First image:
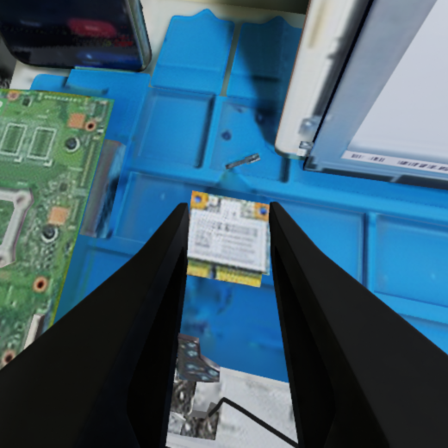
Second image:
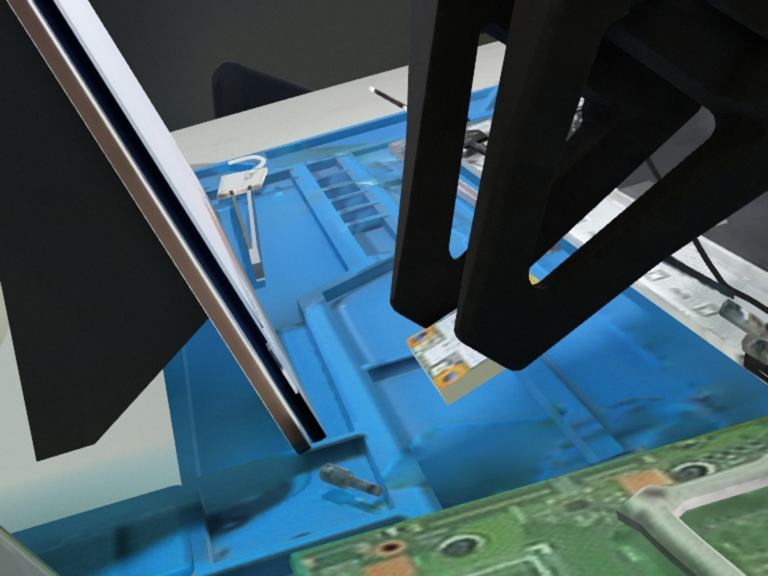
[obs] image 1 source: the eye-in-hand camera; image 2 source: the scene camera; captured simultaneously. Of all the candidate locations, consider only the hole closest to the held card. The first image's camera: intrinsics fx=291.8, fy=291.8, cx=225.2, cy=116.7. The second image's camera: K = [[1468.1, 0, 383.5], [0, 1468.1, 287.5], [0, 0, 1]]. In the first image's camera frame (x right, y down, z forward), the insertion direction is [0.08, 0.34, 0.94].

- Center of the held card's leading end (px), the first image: (227, 236)
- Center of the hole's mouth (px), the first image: (236, 225)
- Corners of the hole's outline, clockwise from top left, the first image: (130, 171), (366, 212), (364, 290), (111, 237)
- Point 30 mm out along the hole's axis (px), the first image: (232, 225)
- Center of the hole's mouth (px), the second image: (489, 438)
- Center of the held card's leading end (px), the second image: (491, 340)
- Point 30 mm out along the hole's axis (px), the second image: (456, 296)
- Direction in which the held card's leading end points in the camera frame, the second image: [0.46, 0.83, 0.31]
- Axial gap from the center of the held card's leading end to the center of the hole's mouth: 20.0 mm
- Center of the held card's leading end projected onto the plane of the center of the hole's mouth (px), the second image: (512, 434)
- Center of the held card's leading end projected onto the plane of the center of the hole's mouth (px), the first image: (230, 234)
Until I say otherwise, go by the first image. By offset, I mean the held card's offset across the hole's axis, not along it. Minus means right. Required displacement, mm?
-2.4 mm
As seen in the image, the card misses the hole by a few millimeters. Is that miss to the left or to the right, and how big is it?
To the left, 2.4 mm
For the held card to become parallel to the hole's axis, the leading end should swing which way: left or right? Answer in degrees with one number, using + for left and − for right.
-3
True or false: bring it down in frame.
False
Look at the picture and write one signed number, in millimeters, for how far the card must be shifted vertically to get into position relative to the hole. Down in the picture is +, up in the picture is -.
-4.0 mm
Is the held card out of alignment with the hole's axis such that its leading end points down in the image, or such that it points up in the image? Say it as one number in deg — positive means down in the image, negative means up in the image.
14
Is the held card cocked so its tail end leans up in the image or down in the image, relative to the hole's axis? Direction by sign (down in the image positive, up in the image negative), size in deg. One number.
-14
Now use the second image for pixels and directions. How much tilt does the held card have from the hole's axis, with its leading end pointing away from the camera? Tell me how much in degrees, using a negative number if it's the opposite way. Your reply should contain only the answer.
2
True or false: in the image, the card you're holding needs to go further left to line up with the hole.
True
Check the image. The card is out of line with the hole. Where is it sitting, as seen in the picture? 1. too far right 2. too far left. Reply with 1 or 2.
1
